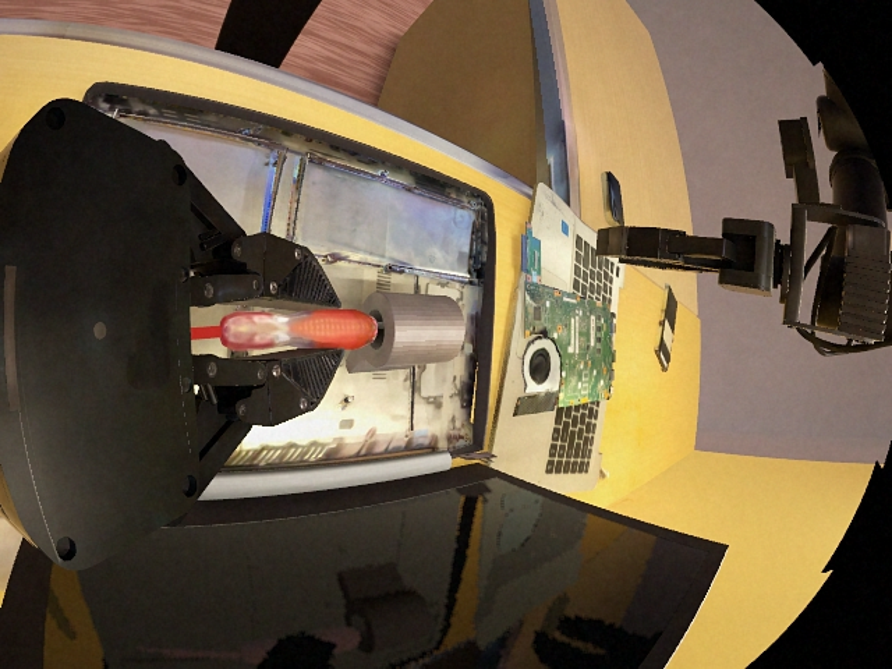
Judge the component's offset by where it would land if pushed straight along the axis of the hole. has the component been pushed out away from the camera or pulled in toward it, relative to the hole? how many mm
pulled in toward the camera, 8.0 mm
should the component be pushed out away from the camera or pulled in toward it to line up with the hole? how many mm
pushed out away from the camera, 8.0 mm
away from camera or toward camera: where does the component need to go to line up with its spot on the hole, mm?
away from camera, 8.0 mm
